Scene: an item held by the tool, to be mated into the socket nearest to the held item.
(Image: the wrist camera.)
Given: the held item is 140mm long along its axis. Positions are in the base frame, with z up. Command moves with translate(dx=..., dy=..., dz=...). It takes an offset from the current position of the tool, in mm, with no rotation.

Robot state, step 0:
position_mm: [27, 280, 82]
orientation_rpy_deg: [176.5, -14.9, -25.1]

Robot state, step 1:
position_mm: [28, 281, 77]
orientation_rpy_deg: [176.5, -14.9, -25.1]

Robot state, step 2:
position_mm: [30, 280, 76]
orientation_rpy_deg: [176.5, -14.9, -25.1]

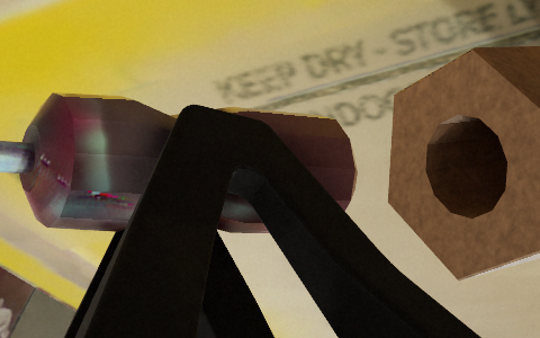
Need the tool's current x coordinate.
30
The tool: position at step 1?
[28, 281, 77]
